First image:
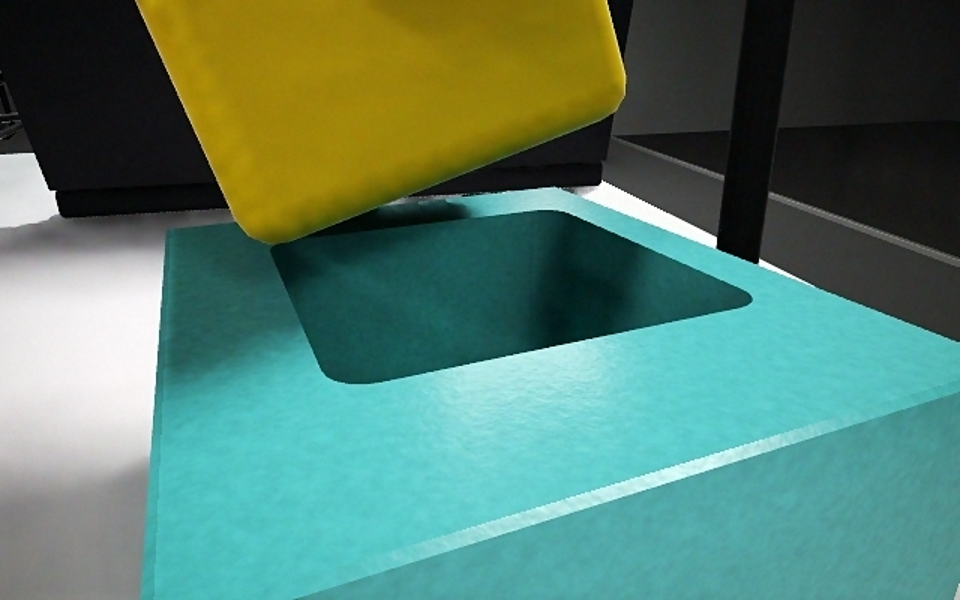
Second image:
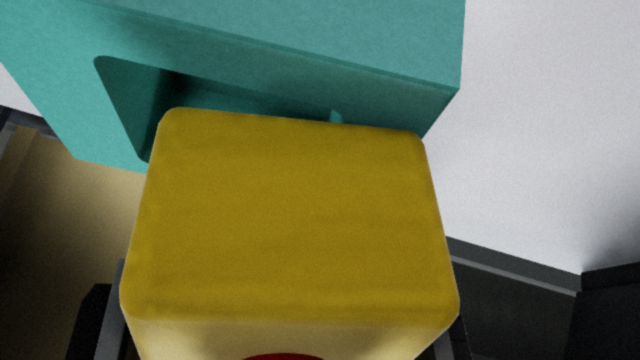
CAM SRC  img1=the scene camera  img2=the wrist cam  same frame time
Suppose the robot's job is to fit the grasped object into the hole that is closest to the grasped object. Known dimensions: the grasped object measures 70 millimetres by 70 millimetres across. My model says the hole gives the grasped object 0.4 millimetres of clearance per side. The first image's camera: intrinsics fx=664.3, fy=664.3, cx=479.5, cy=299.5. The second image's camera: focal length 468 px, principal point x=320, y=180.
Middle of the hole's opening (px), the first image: x=482, y=268
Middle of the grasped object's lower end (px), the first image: x=411, y=175
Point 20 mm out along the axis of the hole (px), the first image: x=480, y=161
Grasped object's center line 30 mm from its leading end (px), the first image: x=357, y=27
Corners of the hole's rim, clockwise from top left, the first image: x=266, y=243, x=556, y=207, x=770, y=301, x=330, y=392
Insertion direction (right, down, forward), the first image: [0.02, 0.93, 0.37]
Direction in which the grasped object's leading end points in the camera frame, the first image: [0.32, 0.90, 0.30]
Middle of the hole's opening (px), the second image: x=224, y=142
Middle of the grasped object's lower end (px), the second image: x=284, y=188
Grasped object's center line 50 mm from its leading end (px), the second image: x=281, y=347
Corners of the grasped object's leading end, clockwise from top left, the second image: x=170, y=101, x=417, y=127, x=358, y=245, x=182, y=234
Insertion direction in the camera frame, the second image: [0.17, -0.90, 0.41]
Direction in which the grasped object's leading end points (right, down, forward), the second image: [-0.04, -0.79, 0.61]
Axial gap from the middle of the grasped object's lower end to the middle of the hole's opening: 14.0 mm
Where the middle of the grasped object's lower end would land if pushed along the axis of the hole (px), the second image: x=292, y=149
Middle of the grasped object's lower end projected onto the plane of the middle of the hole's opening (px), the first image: x=415, y=240
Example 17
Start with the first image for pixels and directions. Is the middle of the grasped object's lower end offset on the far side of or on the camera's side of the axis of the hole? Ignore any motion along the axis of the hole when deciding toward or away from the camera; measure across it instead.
Far side
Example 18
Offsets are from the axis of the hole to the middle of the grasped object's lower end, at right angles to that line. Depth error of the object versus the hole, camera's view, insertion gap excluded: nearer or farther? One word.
farther
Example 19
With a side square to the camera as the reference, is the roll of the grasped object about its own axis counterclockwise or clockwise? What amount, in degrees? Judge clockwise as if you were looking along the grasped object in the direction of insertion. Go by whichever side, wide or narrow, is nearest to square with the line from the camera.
Counterclockwise, 13.6°
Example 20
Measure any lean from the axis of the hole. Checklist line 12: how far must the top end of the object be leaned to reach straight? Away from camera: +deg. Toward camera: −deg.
-4.4°
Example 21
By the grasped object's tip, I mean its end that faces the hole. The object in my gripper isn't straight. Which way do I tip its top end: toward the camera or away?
Toward the camera.
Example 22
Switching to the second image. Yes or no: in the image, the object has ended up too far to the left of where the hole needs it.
No
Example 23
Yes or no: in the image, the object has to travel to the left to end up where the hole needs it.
Yes
